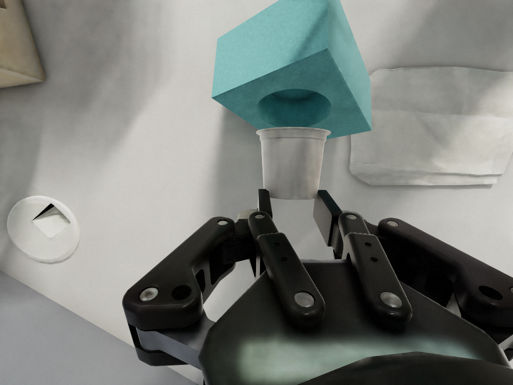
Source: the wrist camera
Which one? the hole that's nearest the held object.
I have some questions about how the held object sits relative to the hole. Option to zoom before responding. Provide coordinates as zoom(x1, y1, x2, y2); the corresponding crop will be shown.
zoom(200, 50, 400, 250)
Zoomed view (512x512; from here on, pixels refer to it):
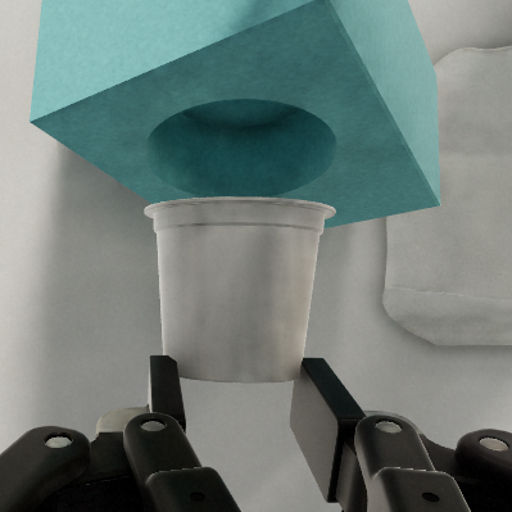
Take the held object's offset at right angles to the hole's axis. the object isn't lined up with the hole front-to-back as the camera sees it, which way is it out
forward, toward the camera
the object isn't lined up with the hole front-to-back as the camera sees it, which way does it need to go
back, away from the camera
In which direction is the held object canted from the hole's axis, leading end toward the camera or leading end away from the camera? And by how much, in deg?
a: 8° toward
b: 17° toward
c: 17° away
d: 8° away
b
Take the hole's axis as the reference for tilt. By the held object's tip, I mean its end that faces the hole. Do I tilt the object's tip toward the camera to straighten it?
No.
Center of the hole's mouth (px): (238, 156)
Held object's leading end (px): (237, 211)
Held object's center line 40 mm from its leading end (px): (231, 359)
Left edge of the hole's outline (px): (145, 158)
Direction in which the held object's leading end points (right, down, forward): [0.02, -0.99, -0.11]
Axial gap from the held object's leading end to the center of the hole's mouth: 2.0 cm
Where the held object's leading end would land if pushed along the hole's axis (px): (239, 143)
